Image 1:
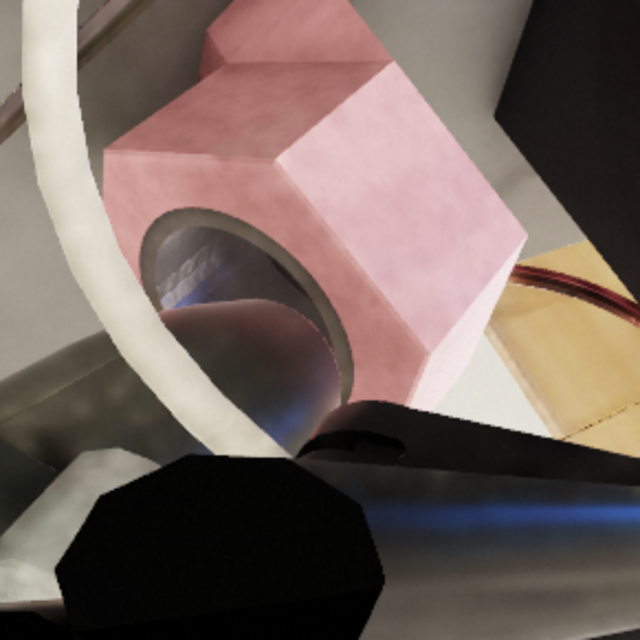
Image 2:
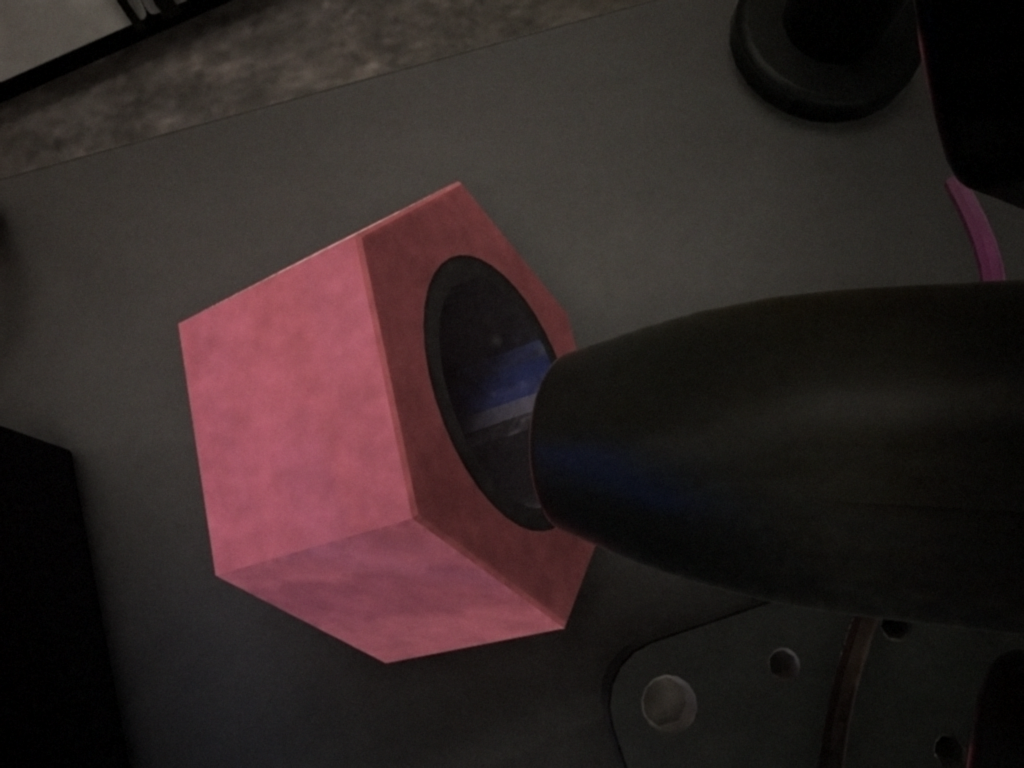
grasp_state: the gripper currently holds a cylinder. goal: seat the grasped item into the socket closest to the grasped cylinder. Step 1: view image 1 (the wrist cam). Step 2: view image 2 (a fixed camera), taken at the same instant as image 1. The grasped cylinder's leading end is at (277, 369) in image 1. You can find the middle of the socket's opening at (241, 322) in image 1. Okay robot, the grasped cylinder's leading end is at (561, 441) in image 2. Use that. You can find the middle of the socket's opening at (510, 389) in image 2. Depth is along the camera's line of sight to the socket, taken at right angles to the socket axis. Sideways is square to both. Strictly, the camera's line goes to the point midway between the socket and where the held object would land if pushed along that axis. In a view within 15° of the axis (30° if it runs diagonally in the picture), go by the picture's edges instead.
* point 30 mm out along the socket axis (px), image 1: (133, 426)
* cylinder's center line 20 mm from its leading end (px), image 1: (206, 421)
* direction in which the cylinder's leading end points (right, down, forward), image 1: [0.51, -0.30, 0.81]
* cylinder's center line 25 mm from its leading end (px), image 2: (739, 447)
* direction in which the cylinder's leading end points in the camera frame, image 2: [-0.89, 0.00, 0.46]
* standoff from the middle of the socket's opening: 13.8 mm
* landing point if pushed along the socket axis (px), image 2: (481, 466)
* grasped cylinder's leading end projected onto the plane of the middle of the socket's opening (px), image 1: (324, 320)
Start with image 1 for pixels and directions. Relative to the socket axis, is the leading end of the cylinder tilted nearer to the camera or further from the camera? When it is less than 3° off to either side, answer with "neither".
further
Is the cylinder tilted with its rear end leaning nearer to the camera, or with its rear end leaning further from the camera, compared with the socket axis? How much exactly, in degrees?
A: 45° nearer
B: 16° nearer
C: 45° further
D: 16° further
B
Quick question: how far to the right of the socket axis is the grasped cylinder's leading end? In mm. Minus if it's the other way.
+10.1
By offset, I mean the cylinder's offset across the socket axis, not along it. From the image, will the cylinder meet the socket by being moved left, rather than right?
Yes
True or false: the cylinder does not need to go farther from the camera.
False
